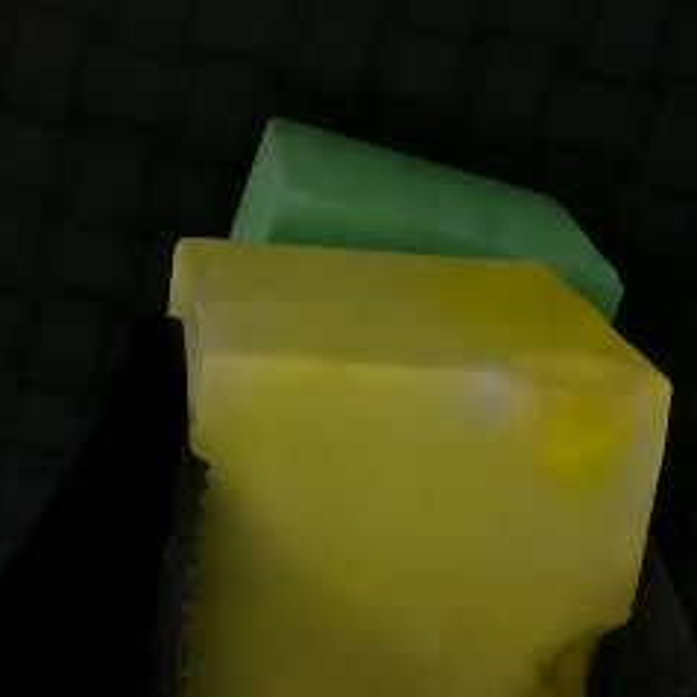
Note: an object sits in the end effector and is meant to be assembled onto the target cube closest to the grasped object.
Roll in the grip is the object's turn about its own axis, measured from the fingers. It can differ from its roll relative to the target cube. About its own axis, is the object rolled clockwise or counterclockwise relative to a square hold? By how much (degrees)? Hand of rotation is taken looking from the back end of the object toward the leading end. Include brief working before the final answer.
Across its leading end, its midline runs from (160, 405) to (525, 428)
Square in the fingers, that would run from (166, 370) to (517, 462)
So it's rolled about 11° counterclockwise
So: 11° counterclockwise

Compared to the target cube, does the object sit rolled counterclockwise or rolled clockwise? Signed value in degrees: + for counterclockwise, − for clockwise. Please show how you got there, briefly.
Across its leading end, its midline runs from (160, 405) to (525, 428)
Matched to the target cube, that would run from (167, 369) to (516, 463)
So it's rolled about 12° counterclockwise
So: 12

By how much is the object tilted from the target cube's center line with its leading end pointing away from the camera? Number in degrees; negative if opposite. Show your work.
Leading end at (345, 417)
30 mm back along its center line: (398, 552)
If it were straight, that would be at (369, 565)
The difference has a component of 6.1 px towards the camera
At about 11.71 px/mm, that's 6.1 / 11.71 = 0.5 mm
Its back end leans asin(0.5 / 30) = 1° that way, so its leading end points away from the camera
So: 1

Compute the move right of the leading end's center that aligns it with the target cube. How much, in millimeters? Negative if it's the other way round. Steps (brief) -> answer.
Leading end at (345, 417), target cube at (401, 396)
Gap along the axis ≈ 4.0 mm
Pushed straight on, it lands at (342, 401)
Its miss has a component of 58.7 px left
Scale that way ≈ 10.35 px/mm
Offset = 58.7 / 10.35 = 5.7 mm
So: 5.7

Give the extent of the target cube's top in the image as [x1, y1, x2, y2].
[180, 181, 631, 592]

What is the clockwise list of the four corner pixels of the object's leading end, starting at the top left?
(174, 233), (550, 260), (502, 586), (146, 568)

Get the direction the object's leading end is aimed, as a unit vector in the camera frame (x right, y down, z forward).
[-0.08, -0.28, 0.96]

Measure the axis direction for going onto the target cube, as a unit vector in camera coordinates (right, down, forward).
[-0.01, -0.31, 0.95]
